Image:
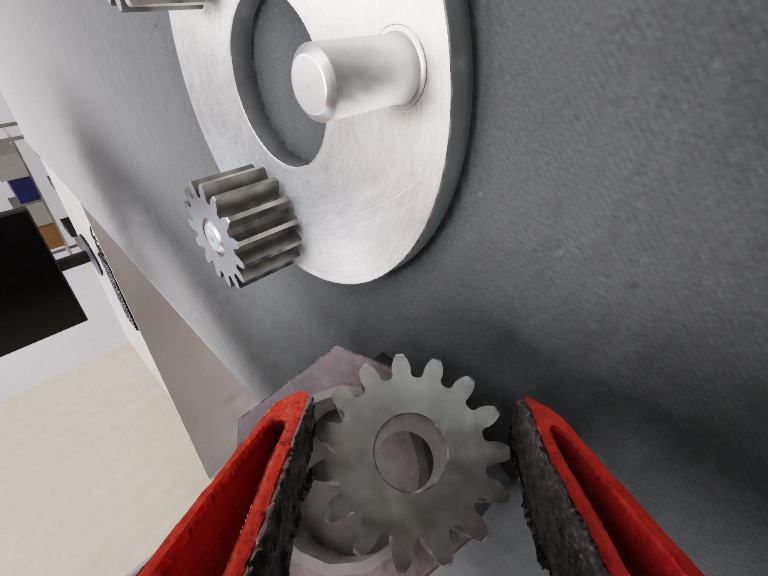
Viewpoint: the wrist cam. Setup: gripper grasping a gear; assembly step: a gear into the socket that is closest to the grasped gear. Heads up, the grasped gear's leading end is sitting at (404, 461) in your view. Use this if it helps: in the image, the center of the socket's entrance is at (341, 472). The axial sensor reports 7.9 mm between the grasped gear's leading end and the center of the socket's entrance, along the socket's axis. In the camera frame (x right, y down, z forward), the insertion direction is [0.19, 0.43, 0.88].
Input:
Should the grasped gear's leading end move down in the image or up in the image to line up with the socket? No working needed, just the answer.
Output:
Down

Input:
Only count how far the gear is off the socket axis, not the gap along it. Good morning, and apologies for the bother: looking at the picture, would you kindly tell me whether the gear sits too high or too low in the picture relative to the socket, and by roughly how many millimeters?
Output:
Too high, by 2.2 mm

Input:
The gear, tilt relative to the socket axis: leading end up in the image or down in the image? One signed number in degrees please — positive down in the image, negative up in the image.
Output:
1

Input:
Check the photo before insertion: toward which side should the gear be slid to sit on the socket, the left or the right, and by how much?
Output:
The left, 19.2 mm

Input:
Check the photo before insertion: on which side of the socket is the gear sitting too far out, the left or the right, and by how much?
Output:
The right, 19.2 mm

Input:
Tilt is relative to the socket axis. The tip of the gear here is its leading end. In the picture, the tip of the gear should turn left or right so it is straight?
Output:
right

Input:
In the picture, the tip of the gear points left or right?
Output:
left
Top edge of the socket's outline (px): (345, 393)
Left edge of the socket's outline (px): (269, 473)
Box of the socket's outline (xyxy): [269, 394, 419, 563]
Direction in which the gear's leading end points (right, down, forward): [-0.01, 0.45, 0.89]
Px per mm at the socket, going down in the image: 3.9
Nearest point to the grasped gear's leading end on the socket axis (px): (333, 471)
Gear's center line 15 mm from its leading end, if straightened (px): (394, 457)
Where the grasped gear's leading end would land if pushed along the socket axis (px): (408, 463)
